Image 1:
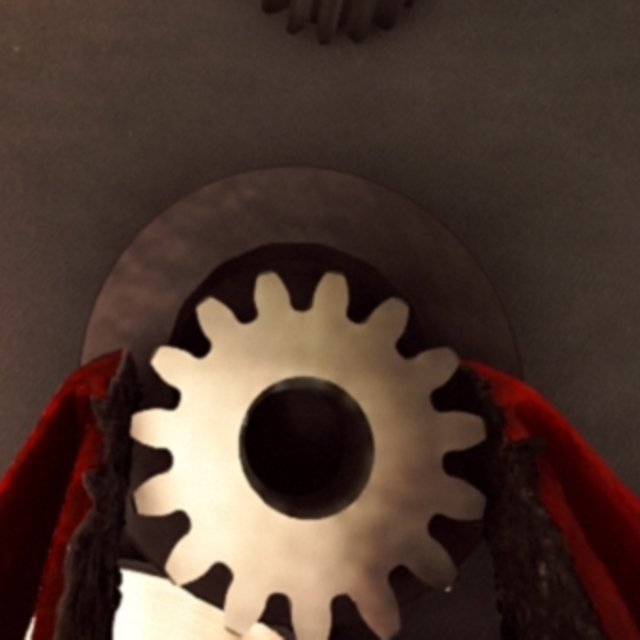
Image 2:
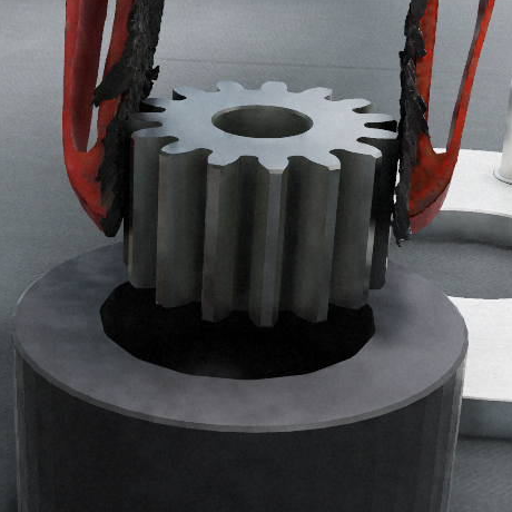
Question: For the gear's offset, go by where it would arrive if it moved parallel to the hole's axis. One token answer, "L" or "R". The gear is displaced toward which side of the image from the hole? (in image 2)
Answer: R
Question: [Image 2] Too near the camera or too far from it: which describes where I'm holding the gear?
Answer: Too far from it.
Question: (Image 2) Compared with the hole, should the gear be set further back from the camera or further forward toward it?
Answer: Further forward
